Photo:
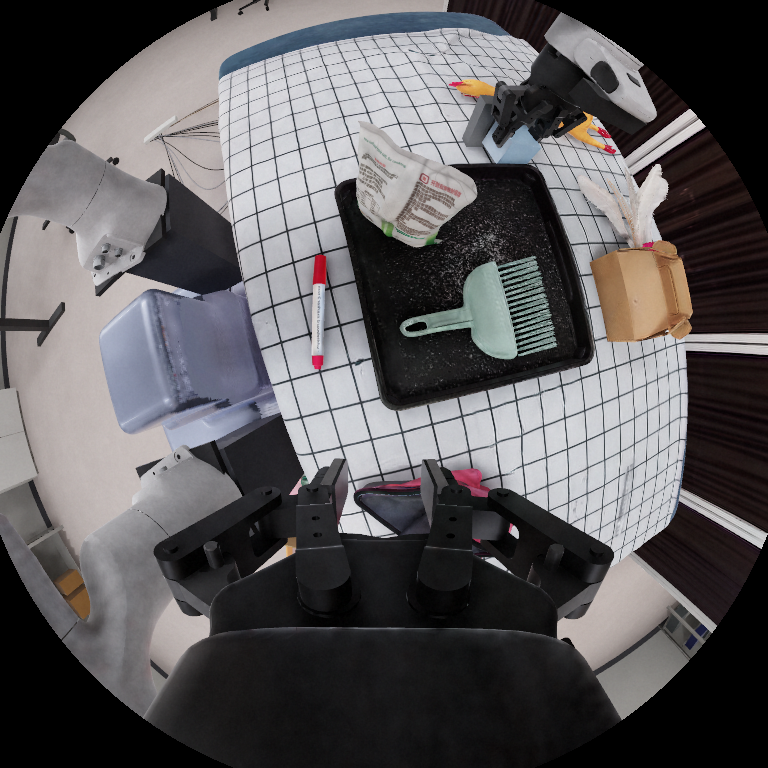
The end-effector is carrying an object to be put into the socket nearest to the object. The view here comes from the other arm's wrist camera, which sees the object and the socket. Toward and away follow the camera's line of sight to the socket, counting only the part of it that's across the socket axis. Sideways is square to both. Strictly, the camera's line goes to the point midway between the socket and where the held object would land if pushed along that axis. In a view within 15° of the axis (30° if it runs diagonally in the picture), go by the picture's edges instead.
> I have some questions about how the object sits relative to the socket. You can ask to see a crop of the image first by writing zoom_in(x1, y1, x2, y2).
zoom_in(470, 90, 570, 190)
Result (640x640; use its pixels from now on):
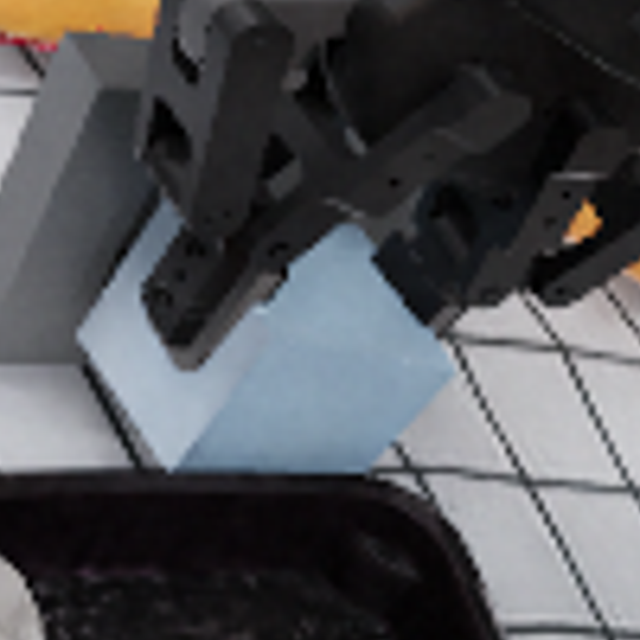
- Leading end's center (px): [217, 277]
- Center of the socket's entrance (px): [239, 225]
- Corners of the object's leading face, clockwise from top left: [173, 184], [359, 225], [253, 360], [76, 334]
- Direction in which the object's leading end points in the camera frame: [-0.25, -0.97, -0.03]
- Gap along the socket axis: 4.6 mm
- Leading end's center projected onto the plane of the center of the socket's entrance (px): [209, 263]
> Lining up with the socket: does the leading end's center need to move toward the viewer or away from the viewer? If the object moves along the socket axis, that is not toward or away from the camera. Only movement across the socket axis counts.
Toward
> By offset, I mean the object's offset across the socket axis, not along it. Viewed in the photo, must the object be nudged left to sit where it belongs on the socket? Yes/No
No
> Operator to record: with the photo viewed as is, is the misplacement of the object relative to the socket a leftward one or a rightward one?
Leftward
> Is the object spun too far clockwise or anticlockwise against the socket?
clockwise
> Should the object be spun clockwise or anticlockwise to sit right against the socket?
anticlockwise
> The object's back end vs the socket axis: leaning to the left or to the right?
Right
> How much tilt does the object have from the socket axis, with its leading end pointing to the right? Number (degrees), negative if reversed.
-3
